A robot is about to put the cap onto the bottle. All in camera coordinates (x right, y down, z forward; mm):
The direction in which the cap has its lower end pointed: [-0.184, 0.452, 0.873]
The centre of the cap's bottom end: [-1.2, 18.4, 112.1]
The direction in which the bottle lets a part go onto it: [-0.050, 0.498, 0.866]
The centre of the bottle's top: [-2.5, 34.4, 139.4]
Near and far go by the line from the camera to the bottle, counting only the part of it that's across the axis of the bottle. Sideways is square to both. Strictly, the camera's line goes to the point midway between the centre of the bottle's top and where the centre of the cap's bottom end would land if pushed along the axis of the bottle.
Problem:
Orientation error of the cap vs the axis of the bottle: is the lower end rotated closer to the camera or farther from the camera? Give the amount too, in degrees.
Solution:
Farther, 1.7 deg
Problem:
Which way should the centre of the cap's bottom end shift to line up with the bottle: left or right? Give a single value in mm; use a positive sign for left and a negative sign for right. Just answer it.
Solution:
-0.3
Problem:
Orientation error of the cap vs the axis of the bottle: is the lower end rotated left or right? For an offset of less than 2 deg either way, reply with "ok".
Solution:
Left
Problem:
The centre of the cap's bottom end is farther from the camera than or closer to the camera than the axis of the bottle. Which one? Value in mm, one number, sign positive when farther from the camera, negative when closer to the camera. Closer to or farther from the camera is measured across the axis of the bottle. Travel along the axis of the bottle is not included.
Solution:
0.3
